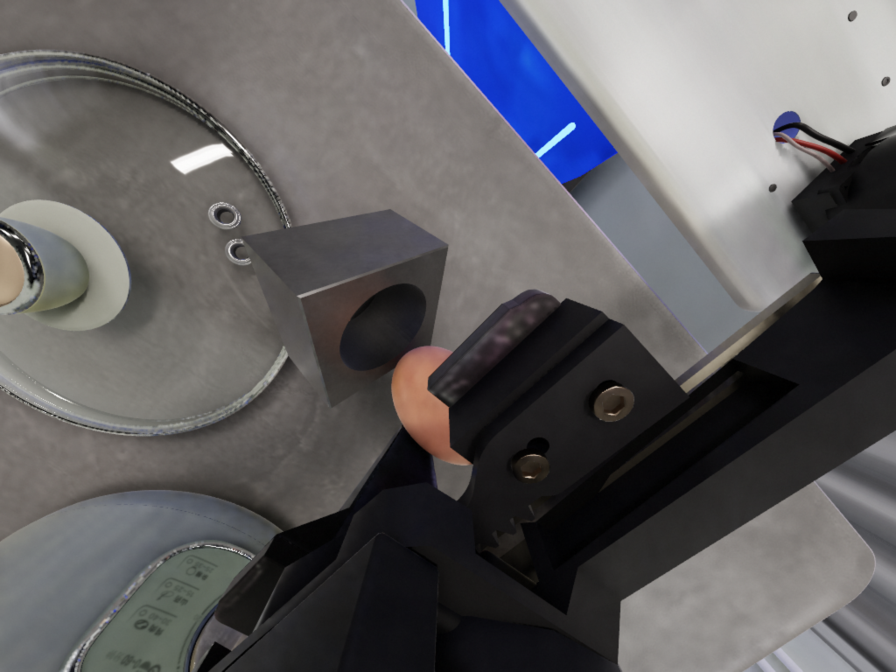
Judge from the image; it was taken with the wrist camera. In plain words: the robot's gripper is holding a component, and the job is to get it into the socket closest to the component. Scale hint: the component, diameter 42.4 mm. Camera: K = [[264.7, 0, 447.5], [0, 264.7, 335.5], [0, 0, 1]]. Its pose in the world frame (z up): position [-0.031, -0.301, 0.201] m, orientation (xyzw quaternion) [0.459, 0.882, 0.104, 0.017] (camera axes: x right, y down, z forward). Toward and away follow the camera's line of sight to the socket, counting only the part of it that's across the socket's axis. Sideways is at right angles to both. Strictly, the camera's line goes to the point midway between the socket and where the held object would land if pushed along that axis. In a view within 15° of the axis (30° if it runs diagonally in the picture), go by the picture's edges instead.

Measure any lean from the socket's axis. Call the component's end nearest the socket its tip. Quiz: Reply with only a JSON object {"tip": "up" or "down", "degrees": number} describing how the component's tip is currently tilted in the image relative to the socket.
{"tip": "up", "degrees": 8.1}
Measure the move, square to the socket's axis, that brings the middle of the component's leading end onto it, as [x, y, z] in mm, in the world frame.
[-10.6, -14.3, 21.6]
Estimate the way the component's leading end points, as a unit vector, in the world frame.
[-0.15, -0.83, -0.54]
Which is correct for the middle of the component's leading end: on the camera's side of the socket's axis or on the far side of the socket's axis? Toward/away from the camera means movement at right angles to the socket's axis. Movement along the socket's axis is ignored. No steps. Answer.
Far side
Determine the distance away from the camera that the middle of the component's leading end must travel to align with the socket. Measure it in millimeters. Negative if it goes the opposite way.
-27.8
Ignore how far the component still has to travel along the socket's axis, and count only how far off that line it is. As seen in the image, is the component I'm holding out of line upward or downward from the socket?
downward
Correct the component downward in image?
No
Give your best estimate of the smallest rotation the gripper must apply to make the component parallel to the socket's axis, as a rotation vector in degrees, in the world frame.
[0, -5, 7]
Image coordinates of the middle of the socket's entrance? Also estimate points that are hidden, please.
(388, 329)
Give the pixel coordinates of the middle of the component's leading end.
(408, 355)
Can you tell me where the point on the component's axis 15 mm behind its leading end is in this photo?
(425, 377)
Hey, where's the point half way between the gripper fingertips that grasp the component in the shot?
(445, 392)
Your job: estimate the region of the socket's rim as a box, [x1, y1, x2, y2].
[339, 283, 426, 370]
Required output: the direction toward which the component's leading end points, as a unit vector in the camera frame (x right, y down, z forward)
[-0.62, -0.69, 0.37]
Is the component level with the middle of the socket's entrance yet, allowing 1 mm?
Yes
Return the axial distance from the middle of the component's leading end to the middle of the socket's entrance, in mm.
1.0 mm
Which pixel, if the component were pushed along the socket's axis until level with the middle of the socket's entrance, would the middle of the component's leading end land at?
(406, 354)
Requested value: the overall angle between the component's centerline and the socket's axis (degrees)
8.6°
